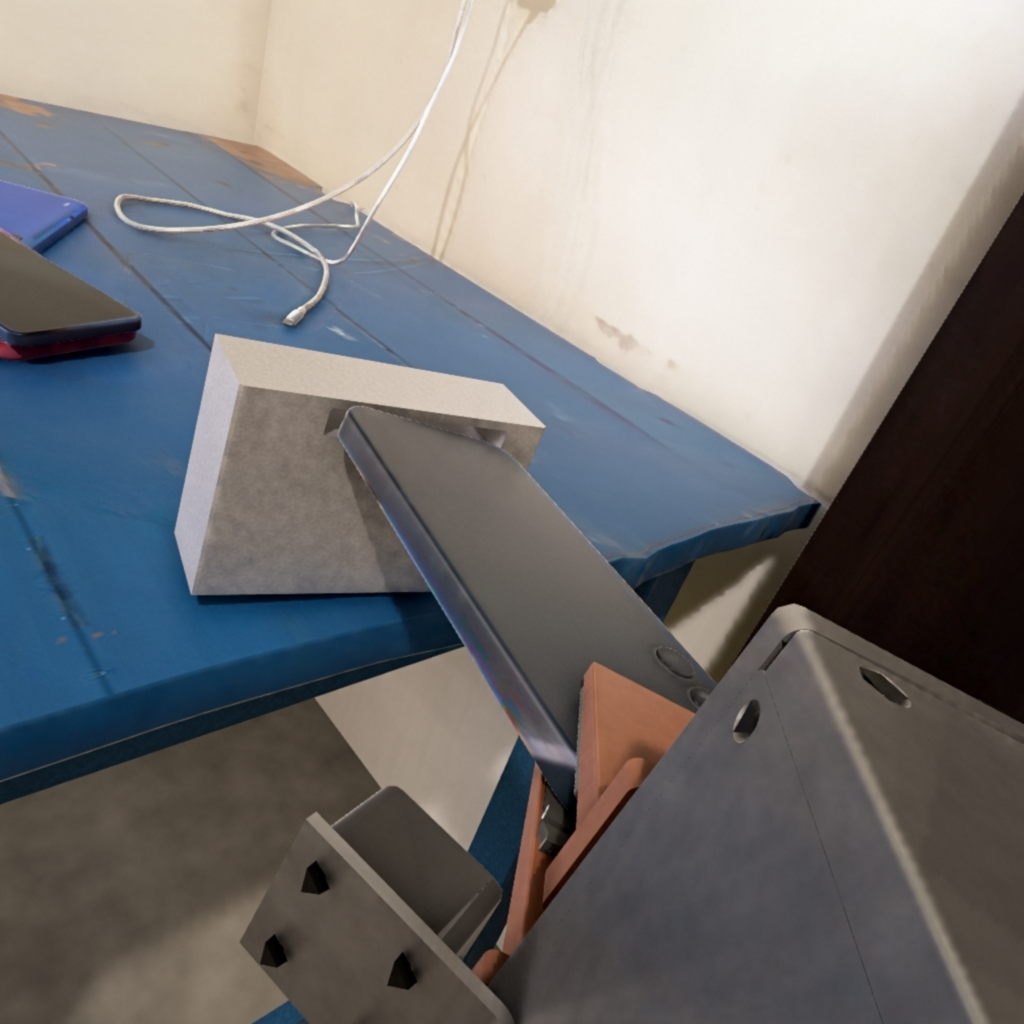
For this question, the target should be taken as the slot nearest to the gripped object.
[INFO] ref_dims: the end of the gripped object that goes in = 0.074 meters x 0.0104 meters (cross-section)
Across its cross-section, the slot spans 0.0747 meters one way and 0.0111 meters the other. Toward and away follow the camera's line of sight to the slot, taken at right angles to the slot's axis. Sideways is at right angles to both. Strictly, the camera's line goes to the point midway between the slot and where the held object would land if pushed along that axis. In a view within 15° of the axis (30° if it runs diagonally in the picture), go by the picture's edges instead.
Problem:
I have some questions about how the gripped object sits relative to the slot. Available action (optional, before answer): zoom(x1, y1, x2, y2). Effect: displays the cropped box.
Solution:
zoom(260, 320, 700, 760)
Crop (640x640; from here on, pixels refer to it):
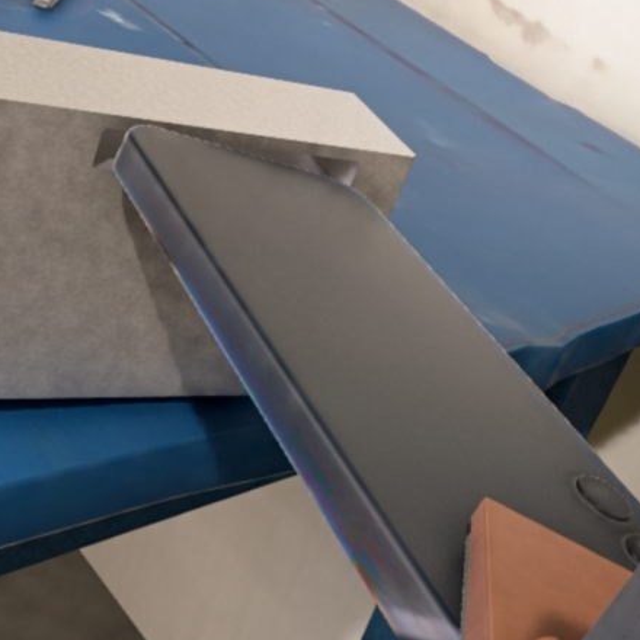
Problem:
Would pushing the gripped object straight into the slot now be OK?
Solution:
Not yet. Twist the gripped object 8° counterclockwise, as seen from its back end. Then guide it straight in.
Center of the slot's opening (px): [234, 164]
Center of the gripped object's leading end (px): [237, 168]
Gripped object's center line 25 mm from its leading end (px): [276, 219]
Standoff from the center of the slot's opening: 2.5 mm
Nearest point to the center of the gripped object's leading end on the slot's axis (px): [238, 169]
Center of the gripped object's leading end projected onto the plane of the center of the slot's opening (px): [233, 163]
